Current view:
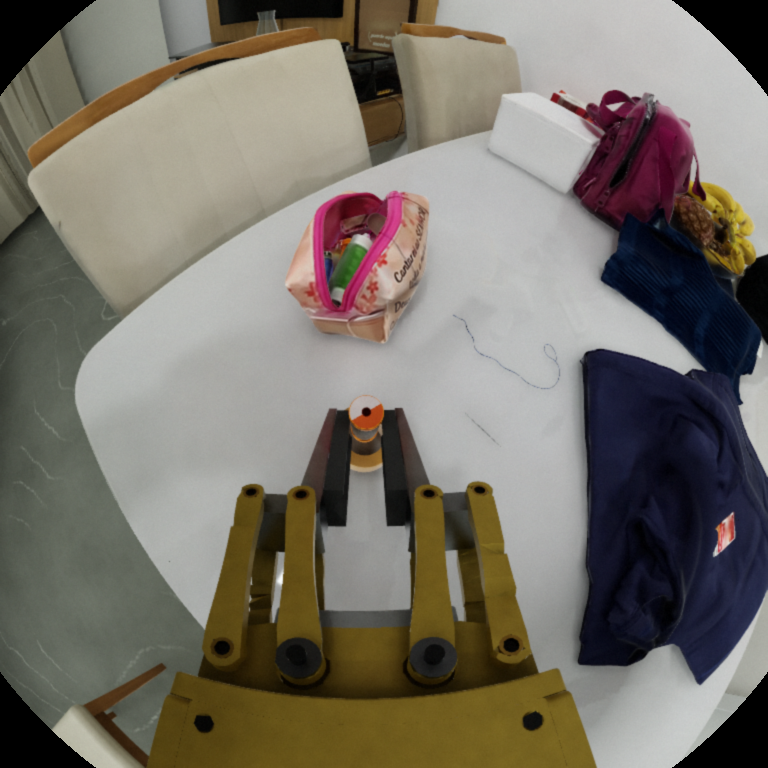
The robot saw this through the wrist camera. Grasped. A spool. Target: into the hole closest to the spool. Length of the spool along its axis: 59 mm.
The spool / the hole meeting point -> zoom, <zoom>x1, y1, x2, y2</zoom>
<zoom>310, 370, 410, 470</zoom>
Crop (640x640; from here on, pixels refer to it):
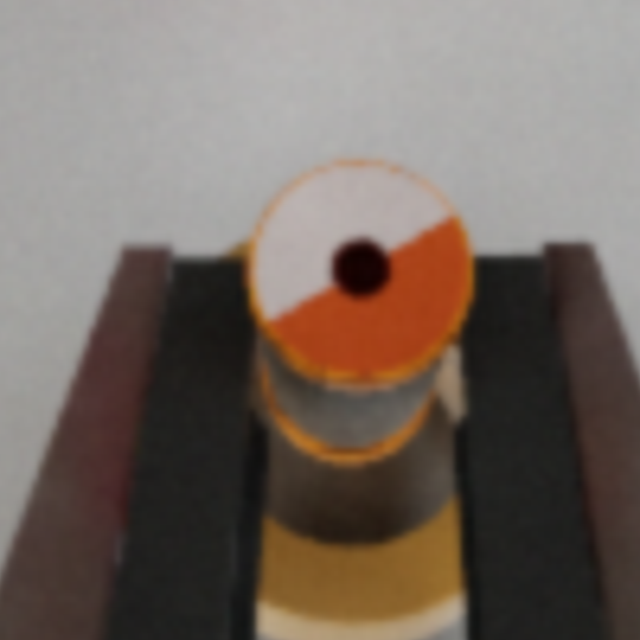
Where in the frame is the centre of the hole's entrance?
(346, 415)
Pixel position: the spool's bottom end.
(349, 379)
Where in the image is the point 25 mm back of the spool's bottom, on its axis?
(353, 340)
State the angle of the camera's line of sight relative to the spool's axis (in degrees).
8
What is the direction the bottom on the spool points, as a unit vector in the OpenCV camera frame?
[-0.07, 0.28, 0.96]
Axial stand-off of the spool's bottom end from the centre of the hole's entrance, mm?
Can't tell exactly from nearly end-on: roughly 0 to 21 mm. A side view would help.
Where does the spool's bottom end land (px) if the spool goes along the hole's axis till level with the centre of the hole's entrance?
(348, 390)
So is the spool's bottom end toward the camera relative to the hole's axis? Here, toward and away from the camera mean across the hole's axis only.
No
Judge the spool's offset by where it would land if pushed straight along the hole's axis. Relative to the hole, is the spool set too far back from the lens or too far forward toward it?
Too far back from the lens, 2.7 mm.
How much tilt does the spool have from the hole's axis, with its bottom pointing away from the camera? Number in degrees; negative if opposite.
7
